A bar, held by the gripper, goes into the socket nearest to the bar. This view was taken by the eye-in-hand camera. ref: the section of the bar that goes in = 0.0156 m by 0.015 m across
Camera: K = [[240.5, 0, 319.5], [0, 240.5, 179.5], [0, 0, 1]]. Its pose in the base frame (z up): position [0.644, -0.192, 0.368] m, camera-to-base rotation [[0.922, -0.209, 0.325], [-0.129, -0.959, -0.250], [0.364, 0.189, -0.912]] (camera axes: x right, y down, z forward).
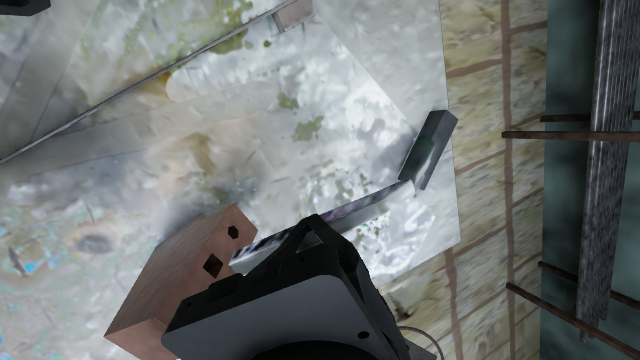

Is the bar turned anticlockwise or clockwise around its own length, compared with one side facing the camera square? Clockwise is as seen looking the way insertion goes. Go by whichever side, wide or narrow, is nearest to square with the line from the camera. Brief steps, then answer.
Across its leading end, its midline runs from (230, 257) to (241, 270)
Square to the camera, that would run from (232, 255) to (239, 273)
So it's rolled about 34° anticlockwise
Answer: anticlockwise
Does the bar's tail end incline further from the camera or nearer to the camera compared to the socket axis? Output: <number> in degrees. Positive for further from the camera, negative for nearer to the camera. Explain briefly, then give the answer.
If it were straight, the bar would be seen about 47° from end-on
It's seen about 55° from end-on
Its tail end leans 55 - 47 = 8° further from the camera, so its leading end points nearer to the camera
Answer: +8
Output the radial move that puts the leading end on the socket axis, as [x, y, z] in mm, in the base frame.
[5.1, 2.8, -9.5]
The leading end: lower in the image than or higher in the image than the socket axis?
lower
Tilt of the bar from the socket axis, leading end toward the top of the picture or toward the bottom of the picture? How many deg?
0°
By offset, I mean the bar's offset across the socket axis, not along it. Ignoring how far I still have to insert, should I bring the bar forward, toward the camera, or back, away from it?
I should bring it back.
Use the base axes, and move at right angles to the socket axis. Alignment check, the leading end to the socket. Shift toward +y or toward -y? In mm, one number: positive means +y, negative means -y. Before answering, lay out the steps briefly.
Move toward the bottom of the picture ≈ -6.2 mm, along [0.12, -0.88, 0.46]
Move further from the camera ≈ 9.2 mm, along [0.63, -0.29, -0.72]
y: -6.2 × -0.88 + 9.2 × -0.29 = 2.8 mm
Answer: +2.8
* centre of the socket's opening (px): (213, 265)
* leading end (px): (235, 264)
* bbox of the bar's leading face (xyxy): [227, 251, 243, 277]
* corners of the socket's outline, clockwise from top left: (211, 252), (223, 263), (215, 279), (202, 267)
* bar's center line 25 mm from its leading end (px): (262, 252)
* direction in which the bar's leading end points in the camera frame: [-0.89, 0.42, 0.19]
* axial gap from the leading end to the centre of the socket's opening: 32.2 mm
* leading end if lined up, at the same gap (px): (241, 253)
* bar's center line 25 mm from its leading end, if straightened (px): (260, 253)
